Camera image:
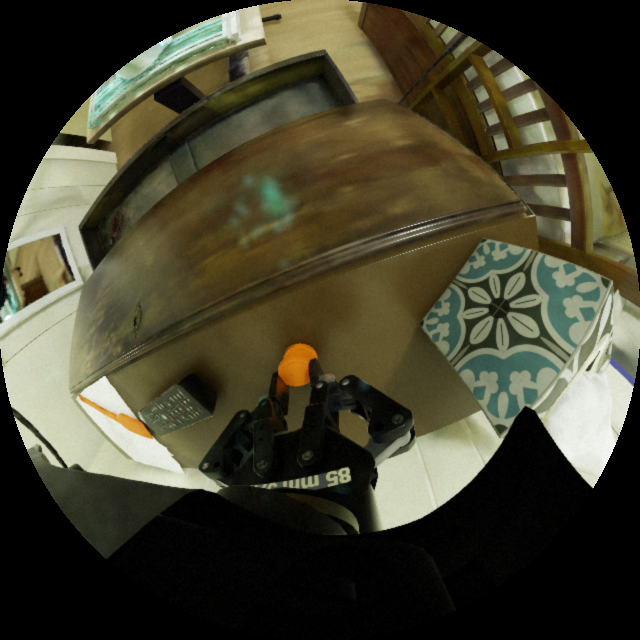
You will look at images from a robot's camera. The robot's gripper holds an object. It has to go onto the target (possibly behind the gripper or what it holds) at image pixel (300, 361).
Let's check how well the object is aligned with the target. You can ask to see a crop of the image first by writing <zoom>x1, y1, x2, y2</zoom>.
<zoom>260, 330, 360, 430</zoom>
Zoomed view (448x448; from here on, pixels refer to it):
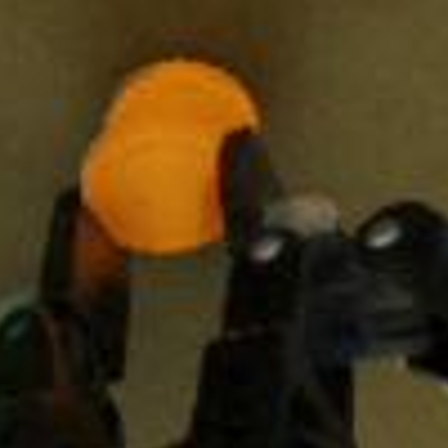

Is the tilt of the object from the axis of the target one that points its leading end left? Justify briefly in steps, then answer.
Leading end at [162, 174]
10 mm back along its center line: [164, 209]
If it were straight, that would be at [157, 206]
The difference has a component of 7.4 px right
At about 5.26 px/mm, that's 7.4 / 5.26 = 1.4 mm
Its tail end leans asin(1.4 / 10) = 8° that way, so its leading end points left
Answer: Yes

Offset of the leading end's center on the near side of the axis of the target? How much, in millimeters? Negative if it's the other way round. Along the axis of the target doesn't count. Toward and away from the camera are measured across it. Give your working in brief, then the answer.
Leading end at [162, 174], target at [180, 141]
Gap along the axis ≈ 12.3 mm
Pushed straight on, it lands at [168, 138]
Its miss has a component of 0.8 px to the near side
Scale that way ≈ 3.84 px/mm
Offset = 0.8 / 3.84 = 0.2 mm
Answer: 0.2
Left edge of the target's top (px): [104, 128]
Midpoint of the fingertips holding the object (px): [174, 195]
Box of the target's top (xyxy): [104, 76, 257, 199]
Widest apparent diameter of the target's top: 153 px
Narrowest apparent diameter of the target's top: 122 px
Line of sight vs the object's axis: 42 degrees
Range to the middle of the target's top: 20.8 cm
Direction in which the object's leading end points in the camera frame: [-0.12, -0.49, 0.86]
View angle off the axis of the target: 36 degrees
